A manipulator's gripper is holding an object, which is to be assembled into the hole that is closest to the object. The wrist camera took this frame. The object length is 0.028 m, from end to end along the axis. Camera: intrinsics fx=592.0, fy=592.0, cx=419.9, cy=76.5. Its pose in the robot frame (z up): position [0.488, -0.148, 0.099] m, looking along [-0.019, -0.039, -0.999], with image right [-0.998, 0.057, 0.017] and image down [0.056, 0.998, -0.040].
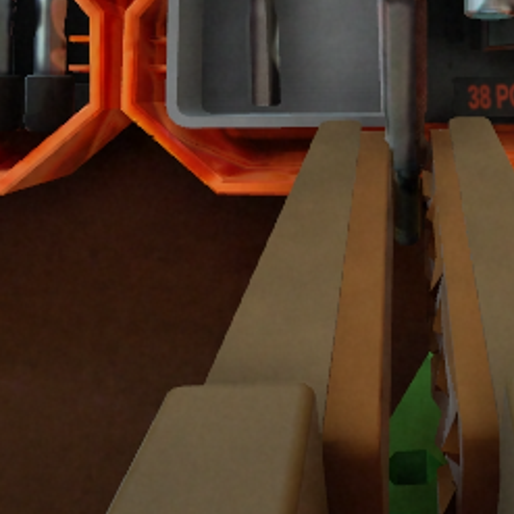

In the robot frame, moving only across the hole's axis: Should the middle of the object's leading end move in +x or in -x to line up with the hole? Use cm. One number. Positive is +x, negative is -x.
0.03
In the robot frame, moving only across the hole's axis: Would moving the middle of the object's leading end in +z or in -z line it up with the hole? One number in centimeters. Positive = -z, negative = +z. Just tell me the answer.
-0.85
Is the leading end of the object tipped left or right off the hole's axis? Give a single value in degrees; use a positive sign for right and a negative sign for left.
-1
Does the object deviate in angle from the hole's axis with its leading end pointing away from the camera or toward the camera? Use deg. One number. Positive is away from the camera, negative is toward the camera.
26
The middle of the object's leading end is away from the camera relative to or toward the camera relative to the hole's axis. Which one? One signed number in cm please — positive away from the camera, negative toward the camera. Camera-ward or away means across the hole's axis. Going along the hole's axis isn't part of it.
0.85
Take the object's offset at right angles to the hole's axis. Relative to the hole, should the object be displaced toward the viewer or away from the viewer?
Toward the viewer
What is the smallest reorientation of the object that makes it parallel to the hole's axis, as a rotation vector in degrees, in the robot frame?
[26, 0, 1]
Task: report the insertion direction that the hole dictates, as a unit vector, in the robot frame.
[0.02, 1.00, 0.00]
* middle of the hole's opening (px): x=411, y=466
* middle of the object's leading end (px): x=407, y=239
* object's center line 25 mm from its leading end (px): x=402, y=21
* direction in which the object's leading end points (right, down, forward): [0.01, 0.92, 0.40]
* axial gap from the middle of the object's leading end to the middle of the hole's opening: 1.92 cm
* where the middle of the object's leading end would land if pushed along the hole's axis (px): x=414, y=418
